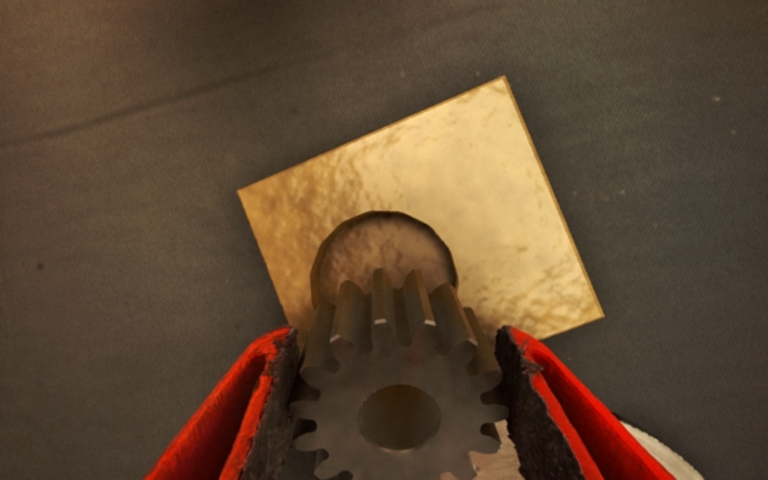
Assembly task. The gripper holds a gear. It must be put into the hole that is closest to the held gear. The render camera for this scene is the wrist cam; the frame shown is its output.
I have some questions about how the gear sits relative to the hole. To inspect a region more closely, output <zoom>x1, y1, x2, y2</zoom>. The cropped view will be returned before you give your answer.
<zoom>220, 80, 620, 480</zoom>
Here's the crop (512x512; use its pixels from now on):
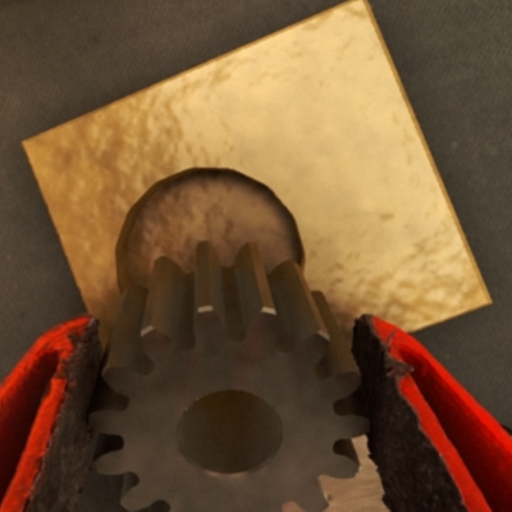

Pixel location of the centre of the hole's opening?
(208, 262)

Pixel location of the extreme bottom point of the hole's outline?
(208, 357)

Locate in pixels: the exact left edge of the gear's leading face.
(111, 345)

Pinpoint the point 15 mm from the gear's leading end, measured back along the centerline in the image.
(226, 390)

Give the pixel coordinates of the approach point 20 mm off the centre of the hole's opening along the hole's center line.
(196, 274)

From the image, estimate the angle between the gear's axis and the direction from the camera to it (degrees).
32

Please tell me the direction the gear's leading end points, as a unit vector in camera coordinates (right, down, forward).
[-0.02, -0.30, 0.95]

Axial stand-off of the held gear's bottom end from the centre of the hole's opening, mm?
Unclear when looking along the axis: probably 16 to 29 mm. A side view would help.

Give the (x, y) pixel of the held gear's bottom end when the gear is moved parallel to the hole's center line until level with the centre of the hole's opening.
(230, 318)

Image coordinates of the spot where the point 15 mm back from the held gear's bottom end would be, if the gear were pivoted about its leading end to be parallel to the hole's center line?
(215, 365)

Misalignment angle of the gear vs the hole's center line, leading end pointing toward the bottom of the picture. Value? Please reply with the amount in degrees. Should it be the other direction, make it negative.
-17

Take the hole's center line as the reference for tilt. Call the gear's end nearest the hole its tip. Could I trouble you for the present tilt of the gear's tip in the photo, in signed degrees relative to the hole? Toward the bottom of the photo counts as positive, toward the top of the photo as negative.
-17°

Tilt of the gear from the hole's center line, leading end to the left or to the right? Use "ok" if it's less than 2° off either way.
Left

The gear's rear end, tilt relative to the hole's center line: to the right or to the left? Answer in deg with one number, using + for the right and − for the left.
7

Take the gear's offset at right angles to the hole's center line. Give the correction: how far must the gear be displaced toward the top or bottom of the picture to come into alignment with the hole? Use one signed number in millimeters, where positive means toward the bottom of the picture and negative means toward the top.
-12.9 mm
